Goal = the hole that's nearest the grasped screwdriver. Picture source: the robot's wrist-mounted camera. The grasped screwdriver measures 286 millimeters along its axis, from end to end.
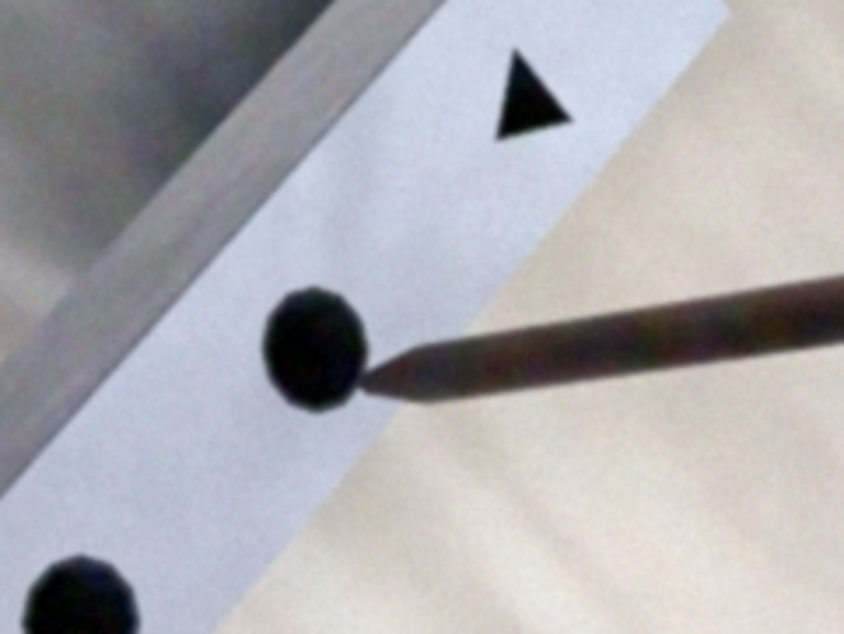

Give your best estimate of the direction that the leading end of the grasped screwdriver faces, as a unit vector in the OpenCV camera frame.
[-0.63, 0.12, 0.77]
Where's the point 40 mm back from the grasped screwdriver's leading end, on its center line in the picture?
(678,334)
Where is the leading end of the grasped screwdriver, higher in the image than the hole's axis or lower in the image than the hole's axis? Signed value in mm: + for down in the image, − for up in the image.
3.4
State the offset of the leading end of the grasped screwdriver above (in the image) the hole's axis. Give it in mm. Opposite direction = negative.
-3.4
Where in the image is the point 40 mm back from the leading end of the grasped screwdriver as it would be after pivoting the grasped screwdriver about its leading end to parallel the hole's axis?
(655,345)
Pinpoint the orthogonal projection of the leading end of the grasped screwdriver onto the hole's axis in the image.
(357,343)
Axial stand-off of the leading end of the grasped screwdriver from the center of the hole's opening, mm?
6.5 mm
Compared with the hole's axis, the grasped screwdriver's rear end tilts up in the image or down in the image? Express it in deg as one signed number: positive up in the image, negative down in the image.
1
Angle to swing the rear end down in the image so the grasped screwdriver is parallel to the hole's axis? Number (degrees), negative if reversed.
1
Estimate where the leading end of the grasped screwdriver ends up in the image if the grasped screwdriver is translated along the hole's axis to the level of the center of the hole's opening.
(320,390)
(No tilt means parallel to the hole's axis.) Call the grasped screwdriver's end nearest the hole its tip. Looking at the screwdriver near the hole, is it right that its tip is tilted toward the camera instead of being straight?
Yes
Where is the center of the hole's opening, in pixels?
(315,349)
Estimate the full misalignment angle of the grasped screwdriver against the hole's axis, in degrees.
3 degrees
